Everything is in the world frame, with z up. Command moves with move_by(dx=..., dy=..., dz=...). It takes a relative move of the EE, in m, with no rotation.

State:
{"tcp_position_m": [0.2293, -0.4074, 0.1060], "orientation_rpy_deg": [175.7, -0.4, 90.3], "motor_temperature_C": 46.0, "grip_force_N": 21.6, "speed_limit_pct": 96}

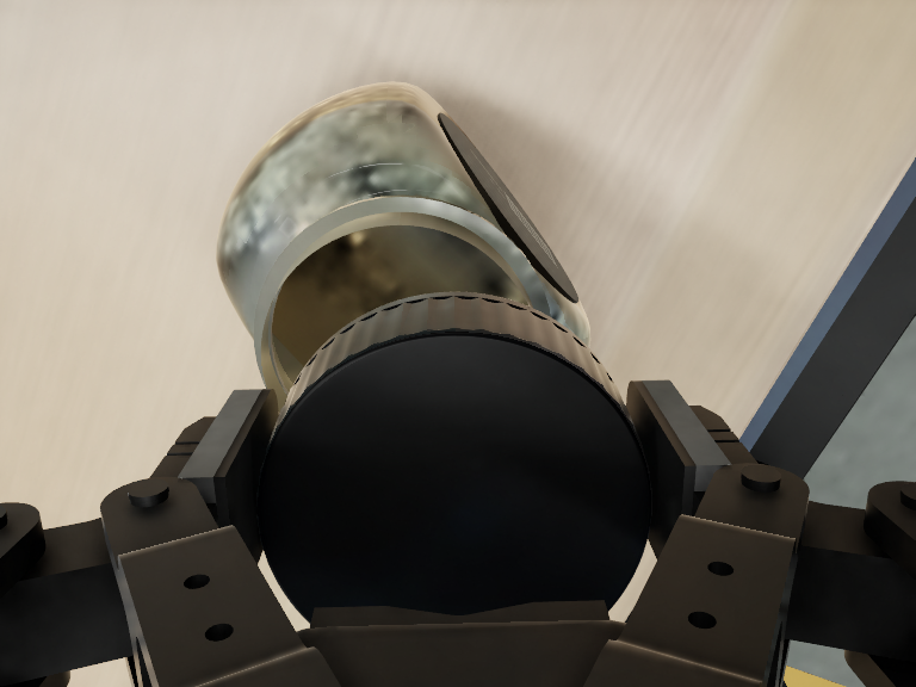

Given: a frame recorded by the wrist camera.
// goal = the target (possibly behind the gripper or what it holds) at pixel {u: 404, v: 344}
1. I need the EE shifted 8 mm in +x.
move_by(dx=0.0080, dy=0.0000, dz=0.0000)
